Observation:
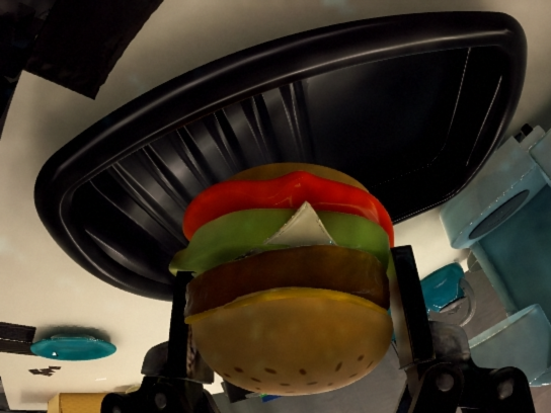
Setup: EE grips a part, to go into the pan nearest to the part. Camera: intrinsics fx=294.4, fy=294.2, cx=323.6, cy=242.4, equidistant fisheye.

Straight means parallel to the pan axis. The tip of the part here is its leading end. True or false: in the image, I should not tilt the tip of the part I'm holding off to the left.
False
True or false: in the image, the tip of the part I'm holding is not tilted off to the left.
True
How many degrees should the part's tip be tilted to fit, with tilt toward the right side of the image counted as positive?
-17°
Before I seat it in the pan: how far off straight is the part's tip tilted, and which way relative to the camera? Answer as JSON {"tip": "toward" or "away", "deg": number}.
{"tip": "away", "deg": 5}
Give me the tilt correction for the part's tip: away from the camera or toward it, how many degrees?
Toward the camera, 5°
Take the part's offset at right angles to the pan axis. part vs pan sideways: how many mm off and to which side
19.5 mm, left
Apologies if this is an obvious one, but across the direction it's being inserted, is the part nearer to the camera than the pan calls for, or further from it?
nearer
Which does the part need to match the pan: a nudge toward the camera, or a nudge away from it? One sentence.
It needs a nudge away from the camera.
